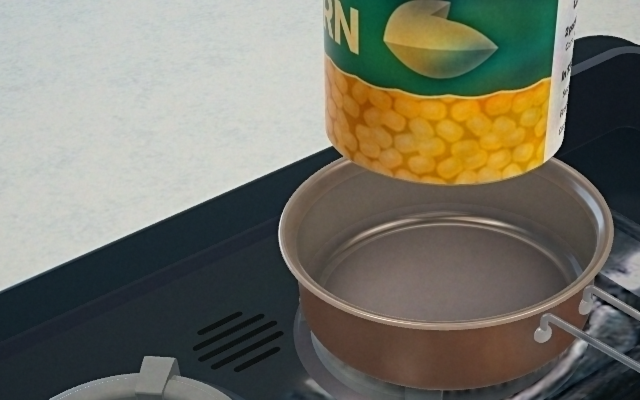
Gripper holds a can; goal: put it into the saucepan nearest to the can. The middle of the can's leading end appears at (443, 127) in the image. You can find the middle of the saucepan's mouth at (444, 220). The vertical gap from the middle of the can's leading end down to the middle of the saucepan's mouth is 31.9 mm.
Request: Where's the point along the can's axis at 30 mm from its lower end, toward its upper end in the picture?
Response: (447, 26)
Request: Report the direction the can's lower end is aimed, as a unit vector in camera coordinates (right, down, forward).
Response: [0.01, 0.86, 0.51]
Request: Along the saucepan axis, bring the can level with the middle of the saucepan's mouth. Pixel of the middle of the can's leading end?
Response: (445, 220)
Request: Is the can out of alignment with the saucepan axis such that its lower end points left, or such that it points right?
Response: Left
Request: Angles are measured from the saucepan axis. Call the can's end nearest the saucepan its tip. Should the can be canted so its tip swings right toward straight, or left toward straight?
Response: Right
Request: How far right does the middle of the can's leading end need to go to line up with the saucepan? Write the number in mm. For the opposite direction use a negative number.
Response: -0.4
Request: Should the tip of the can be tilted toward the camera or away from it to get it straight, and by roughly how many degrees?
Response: Away from the camera, 3°
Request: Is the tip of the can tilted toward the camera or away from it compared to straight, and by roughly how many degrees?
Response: Toward the camera, 3°
